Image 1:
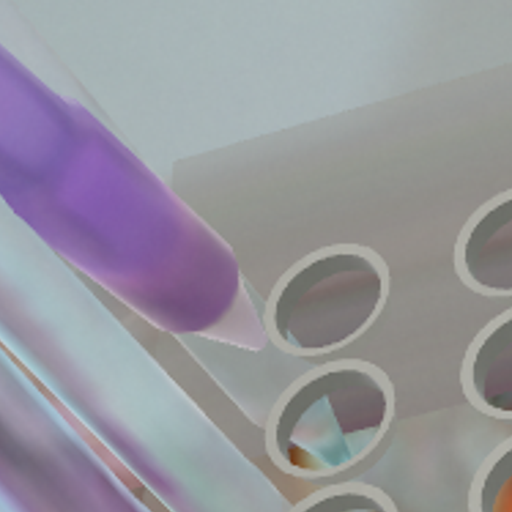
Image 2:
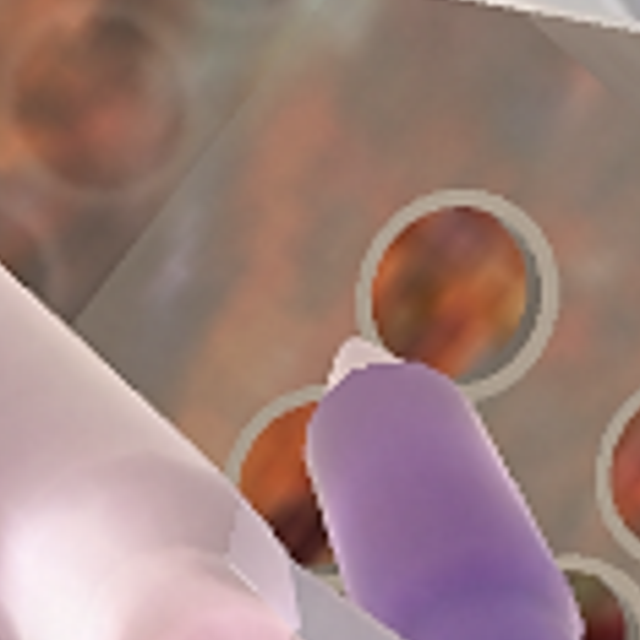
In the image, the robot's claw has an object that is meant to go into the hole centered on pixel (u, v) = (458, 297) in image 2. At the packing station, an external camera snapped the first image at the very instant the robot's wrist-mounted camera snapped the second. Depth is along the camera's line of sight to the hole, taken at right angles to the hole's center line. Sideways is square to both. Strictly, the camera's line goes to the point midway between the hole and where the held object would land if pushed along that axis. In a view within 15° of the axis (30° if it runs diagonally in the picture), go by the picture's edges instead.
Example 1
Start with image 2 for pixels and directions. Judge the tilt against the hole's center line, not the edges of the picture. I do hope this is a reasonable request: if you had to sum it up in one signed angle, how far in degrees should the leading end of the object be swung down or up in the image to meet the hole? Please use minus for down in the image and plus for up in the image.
-14°

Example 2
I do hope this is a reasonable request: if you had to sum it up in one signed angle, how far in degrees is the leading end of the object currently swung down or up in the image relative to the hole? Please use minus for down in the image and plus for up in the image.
+14°

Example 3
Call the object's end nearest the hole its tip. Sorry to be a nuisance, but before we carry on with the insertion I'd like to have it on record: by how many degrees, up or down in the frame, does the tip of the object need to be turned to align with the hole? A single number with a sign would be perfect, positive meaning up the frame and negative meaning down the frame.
-14°

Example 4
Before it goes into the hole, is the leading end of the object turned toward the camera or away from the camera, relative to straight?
away

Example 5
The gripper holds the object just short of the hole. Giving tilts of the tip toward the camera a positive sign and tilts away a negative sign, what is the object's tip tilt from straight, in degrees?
-3°

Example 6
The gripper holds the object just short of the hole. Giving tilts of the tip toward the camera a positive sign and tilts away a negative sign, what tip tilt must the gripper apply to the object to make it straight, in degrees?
+3°

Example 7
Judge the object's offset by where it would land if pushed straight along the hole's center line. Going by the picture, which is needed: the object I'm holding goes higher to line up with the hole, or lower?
higher

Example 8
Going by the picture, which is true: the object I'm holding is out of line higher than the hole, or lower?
lower

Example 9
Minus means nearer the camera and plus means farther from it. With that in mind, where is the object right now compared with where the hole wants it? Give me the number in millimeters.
-6 mm

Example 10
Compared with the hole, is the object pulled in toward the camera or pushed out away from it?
Pulled in
